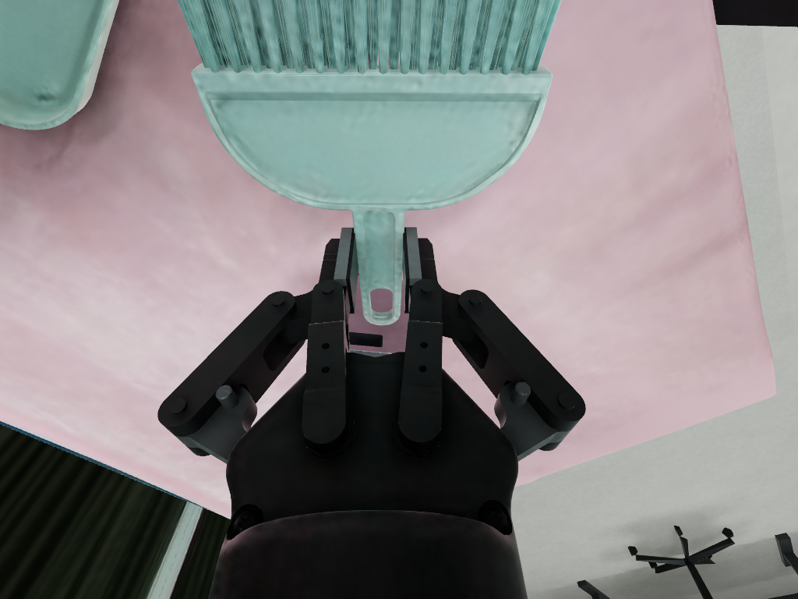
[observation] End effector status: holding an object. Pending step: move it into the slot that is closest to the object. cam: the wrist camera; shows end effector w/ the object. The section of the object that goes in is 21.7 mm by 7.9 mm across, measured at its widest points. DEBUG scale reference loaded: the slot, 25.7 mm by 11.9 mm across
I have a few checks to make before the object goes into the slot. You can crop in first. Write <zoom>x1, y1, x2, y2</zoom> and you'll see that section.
<zoom>240, 190, 480, 430</zoom>
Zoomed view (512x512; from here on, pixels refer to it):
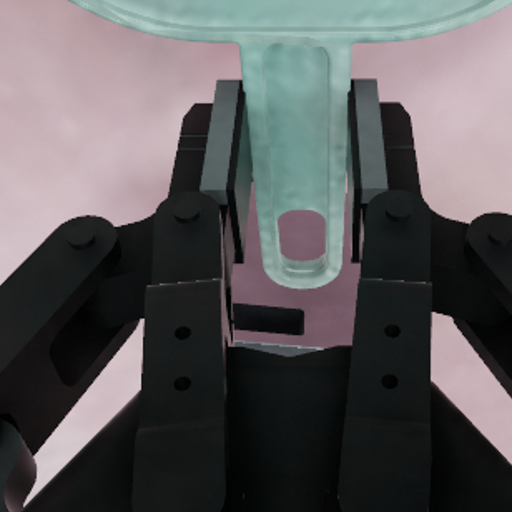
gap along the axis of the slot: 27.1 mm
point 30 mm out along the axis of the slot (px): [273, 243]
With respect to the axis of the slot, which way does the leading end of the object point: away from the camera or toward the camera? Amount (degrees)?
away, 9°
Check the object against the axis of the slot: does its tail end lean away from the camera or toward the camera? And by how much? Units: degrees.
toward, 9°
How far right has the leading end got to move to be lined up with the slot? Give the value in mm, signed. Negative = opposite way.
-9.9
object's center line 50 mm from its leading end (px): [299, 141]
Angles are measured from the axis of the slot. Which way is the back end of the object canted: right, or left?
It's canted left.
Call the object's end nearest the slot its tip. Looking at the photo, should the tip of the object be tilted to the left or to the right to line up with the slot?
To the left.
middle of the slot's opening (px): [263, 318]
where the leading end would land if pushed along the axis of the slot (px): [291, 348]
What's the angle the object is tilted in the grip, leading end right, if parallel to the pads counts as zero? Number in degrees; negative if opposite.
0
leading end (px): [303, 280]
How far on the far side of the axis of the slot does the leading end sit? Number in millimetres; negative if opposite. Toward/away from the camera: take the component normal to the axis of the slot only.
-10.9
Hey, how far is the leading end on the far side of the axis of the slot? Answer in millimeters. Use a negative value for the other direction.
-10.9
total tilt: 12°
